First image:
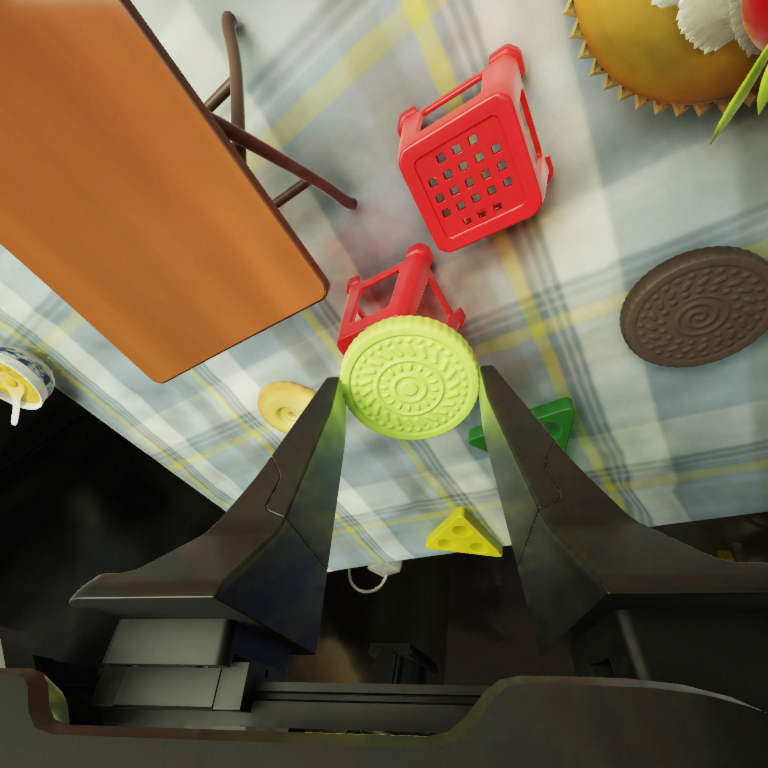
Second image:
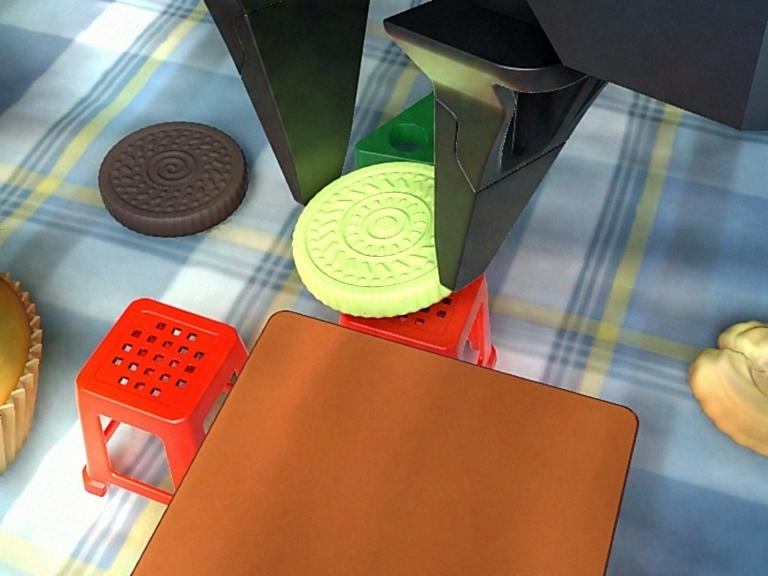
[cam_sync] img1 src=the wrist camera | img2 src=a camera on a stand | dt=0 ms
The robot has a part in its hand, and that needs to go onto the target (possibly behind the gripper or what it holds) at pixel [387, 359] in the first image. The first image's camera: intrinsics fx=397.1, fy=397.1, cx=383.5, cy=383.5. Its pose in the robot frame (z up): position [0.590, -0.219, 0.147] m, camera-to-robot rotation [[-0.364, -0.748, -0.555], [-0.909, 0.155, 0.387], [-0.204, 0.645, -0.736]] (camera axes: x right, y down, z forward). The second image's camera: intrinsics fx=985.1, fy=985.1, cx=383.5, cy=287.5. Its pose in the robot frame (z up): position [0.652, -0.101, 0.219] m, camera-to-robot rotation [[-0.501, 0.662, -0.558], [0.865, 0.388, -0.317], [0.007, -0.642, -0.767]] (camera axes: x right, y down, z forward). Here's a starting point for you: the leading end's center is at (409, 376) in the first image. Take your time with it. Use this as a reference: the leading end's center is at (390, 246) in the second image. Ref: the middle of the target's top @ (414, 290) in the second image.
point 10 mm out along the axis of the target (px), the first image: (381, 377)
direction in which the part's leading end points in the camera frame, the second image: [0.16, 0.67, 0.72]
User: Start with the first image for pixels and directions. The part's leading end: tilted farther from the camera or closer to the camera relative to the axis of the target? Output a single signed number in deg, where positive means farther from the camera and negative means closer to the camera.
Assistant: 7.5
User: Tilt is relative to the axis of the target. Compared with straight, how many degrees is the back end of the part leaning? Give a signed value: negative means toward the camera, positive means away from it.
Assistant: -7.5°
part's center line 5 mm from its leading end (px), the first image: (409, 384)
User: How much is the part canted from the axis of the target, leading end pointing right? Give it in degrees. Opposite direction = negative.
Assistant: -7.0
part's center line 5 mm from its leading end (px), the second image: (387, 231)
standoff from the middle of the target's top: 7.5 mm
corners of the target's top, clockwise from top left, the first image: (331, 341), (401, 310), (443, 376), (375, 399)
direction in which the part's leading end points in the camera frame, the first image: [0.06, -0.58, 0.82]
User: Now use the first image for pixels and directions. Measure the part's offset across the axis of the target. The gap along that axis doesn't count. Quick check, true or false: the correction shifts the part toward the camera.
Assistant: False
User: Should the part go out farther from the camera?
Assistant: Yes
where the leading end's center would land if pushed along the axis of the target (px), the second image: (390, 267)
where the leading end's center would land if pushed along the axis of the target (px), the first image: (413, 362)
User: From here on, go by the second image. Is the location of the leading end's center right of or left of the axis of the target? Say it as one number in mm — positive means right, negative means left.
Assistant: -5.9
